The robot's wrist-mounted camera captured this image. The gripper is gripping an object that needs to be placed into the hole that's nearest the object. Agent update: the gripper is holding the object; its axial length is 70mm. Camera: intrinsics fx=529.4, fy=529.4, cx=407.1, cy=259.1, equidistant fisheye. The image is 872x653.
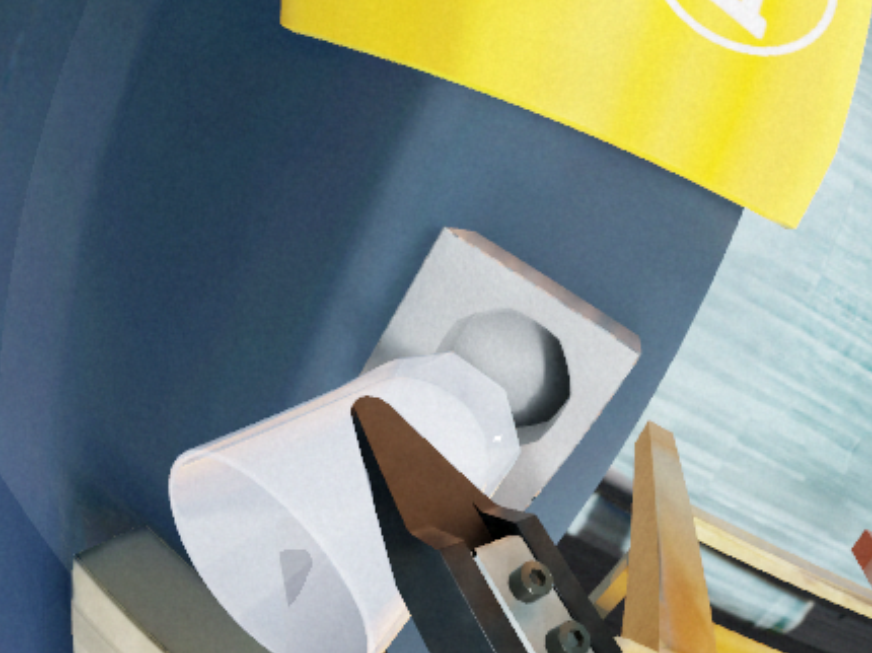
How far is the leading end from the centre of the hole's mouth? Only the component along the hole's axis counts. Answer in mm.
30.1 mm
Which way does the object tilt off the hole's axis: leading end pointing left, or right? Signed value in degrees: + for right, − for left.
9
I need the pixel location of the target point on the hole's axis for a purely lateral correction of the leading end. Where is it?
[470, 405]
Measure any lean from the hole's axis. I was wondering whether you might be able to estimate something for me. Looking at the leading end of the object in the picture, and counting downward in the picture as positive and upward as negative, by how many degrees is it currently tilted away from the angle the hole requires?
-10°
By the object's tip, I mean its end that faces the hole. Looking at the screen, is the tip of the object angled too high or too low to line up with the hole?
Too high
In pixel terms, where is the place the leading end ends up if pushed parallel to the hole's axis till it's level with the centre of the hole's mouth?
[480, 394]
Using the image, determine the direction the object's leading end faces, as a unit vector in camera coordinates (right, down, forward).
[0.54, -0.18, 0.82]
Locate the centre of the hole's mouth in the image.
[498, 380]
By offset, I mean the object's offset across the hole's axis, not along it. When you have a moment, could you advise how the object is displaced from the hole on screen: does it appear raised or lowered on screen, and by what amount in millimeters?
Lowered, 5.1 mm
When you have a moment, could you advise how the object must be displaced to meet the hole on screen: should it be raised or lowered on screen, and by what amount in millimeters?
Raised, 5.1 mm
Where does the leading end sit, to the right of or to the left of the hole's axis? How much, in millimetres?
Left, 5.9 mm
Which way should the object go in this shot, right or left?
It should go right.
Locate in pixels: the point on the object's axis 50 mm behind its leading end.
[327, 523]
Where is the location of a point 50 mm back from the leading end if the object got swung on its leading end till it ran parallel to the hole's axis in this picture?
[358, 496]
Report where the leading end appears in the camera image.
[449, 421]
